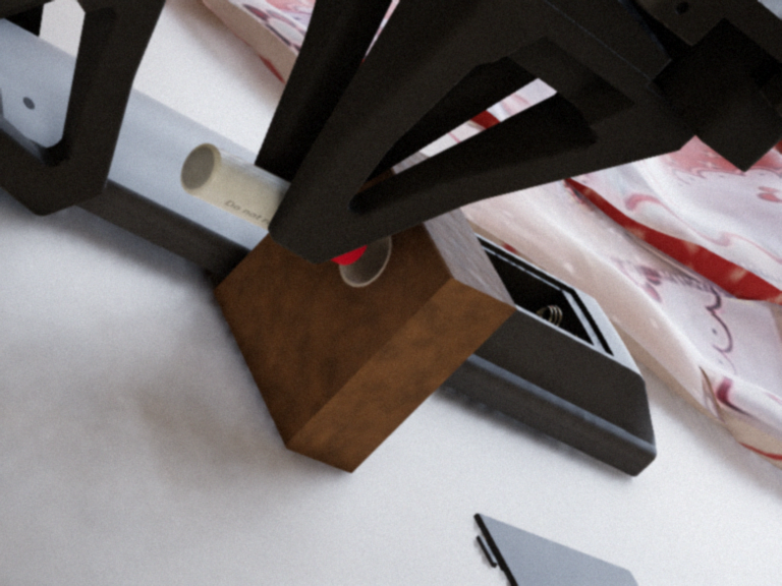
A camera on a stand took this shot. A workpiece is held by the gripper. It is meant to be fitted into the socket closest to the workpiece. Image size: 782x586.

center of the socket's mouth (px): (365, 253)
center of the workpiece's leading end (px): (355, 243)
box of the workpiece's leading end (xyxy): [336, 219, 374, 266]
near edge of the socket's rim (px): (384, 262)
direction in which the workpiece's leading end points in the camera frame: [0.65, 0.30, 0.69]
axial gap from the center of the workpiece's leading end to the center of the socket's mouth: 4.7 mm
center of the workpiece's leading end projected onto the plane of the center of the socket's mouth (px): (371, 250)
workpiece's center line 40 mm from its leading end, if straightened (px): (212, 176)
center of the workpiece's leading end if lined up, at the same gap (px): (349, 245)
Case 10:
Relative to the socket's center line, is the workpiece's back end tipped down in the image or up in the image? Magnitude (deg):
up, 0.3°
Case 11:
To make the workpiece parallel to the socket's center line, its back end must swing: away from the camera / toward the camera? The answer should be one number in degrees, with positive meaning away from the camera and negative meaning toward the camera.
0.4
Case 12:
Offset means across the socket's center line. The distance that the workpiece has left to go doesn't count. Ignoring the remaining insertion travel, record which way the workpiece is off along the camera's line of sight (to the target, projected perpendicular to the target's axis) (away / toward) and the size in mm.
Toward, 1.3 mm
